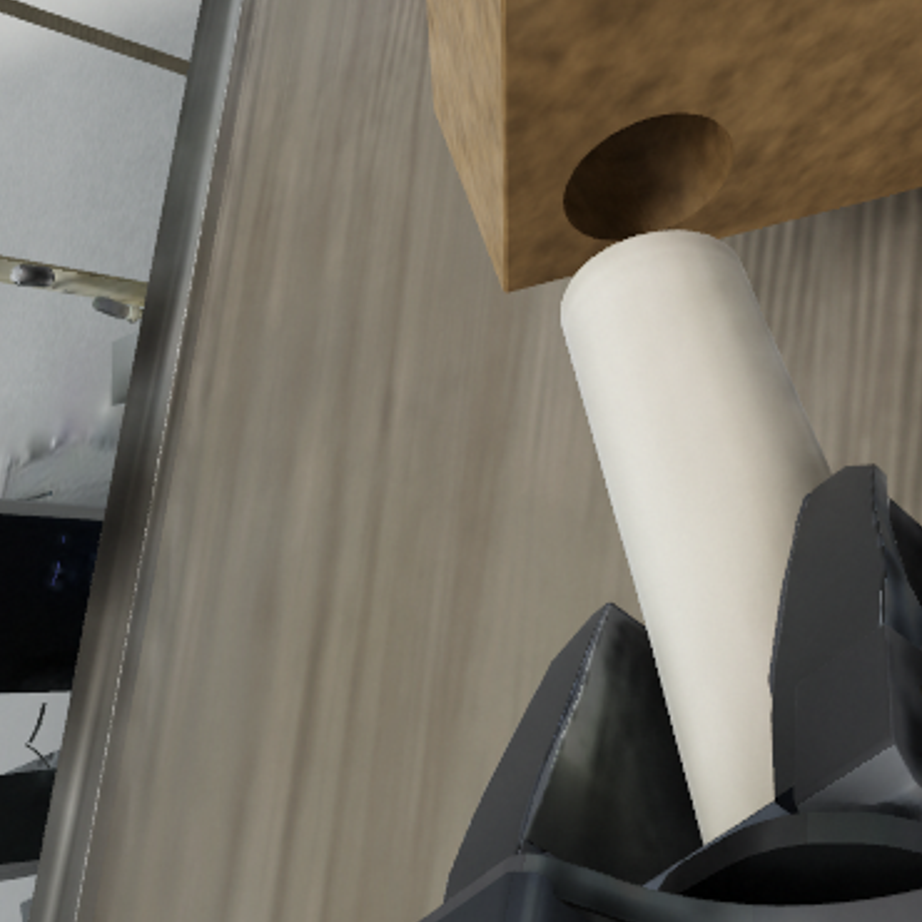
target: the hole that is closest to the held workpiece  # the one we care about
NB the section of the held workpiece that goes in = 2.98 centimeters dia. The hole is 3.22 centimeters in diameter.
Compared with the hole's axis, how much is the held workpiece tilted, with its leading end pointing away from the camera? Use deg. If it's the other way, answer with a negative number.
+9

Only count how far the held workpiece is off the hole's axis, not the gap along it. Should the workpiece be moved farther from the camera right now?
Yes

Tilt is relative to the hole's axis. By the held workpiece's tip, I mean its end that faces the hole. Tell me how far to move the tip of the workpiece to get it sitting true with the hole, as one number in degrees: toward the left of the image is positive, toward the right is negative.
4°

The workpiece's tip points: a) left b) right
b

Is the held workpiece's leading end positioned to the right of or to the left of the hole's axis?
left

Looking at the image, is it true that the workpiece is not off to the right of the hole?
Yes

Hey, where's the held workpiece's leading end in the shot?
(652, 295)

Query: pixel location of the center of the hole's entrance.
(650, 179)

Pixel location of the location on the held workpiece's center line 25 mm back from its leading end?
(696, 422)

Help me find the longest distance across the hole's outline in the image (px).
182

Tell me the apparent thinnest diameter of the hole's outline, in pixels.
109

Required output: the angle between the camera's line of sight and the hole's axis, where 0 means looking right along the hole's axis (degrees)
54

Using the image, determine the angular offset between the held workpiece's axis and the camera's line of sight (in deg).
50

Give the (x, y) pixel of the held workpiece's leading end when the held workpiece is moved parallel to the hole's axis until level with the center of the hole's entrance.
(591, 165)

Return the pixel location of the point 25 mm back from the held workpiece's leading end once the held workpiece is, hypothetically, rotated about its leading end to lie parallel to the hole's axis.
(715, 429)
